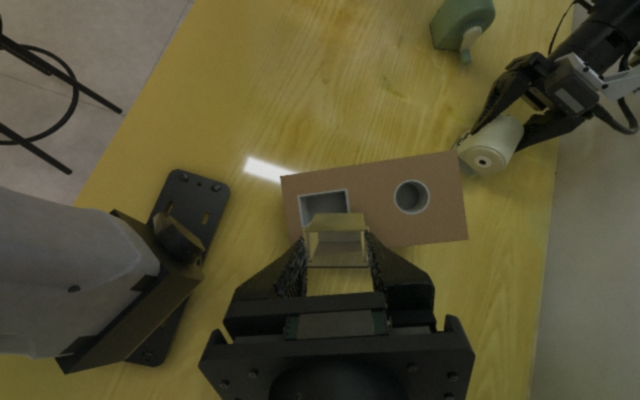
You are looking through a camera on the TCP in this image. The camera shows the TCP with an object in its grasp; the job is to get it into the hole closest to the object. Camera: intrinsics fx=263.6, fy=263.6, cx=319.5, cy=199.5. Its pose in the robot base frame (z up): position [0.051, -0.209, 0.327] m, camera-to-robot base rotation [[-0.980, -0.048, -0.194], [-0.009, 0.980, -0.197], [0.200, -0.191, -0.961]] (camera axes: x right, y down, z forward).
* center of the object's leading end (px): [339, 227]
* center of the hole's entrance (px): [324, 208]
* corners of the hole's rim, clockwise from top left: [299, 196], [344, 190], [349, 220], [303, 226]
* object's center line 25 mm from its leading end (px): [338, 235]
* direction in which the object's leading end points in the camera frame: [0.12, -0.17, 0.98]
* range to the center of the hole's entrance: 24.8 cm
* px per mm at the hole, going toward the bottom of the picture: 1.1
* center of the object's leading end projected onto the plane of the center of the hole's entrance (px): [340, 226]
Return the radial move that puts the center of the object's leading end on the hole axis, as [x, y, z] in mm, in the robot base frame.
[15.0, -16.9, -1.0]
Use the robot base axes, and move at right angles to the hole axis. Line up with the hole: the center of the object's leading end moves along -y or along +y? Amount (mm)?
-y, 16.9 mm
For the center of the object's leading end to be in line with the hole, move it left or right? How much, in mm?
left, 14.9 mm
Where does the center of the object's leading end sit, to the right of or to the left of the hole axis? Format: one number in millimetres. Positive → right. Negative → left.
+14.9
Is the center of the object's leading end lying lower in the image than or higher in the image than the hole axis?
lower
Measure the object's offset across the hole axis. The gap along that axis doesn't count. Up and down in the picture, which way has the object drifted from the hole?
Down
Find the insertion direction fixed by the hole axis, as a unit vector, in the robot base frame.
[-0.32, -0.23, -0.92]
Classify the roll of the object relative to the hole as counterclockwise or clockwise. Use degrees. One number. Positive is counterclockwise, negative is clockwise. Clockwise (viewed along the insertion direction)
-6
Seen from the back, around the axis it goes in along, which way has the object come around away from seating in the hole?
Clockwise
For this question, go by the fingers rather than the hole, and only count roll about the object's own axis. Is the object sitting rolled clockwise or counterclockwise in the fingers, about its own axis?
clockwise
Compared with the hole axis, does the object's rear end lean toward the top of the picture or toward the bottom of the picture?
down
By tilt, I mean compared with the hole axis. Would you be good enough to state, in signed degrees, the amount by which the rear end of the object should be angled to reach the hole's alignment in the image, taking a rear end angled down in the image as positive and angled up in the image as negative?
-8°
